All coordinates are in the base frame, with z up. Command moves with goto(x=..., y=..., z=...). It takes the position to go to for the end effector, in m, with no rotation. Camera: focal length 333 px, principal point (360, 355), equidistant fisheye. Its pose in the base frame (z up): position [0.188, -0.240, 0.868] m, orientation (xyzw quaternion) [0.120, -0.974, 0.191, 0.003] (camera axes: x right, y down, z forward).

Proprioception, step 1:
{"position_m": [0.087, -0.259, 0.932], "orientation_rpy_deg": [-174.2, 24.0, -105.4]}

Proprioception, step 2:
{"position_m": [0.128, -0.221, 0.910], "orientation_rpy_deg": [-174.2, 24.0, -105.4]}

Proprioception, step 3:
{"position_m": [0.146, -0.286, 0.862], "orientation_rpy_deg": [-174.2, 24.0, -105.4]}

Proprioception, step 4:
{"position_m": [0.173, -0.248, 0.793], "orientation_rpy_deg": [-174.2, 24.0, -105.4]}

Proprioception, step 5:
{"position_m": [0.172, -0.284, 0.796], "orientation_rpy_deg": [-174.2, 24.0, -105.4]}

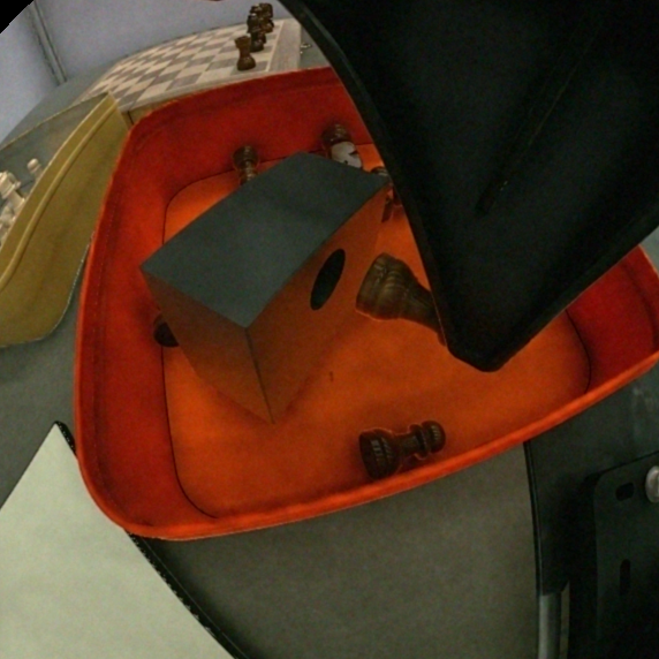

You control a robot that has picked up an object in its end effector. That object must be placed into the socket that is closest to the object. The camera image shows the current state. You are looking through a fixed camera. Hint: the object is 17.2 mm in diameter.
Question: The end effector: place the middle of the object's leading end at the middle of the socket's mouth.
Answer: goto(x=0.183, y=-0.283, z=0.794)
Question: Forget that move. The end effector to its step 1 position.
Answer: goto(x=0.087, y=-0.259, z=0.932)
